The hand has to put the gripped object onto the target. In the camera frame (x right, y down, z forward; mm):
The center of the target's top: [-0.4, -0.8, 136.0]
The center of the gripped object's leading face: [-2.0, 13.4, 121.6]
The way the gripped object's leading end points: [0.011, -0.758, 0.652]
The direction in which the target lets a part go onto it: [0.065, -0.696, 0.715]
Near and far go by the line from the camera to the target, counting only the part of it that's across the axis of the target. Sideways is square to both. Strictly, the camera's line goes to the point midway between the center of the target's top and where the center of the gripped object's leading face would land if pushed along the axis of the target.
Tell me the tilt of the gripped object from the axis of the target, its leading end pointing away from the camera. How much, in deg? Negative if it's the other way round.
-5

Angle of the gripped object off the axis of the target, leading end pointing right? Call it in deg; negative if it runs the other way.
-3

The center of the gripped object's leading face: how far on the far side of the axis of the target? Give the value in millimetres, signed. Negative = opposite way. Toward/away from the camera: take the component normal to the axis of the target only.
0.2
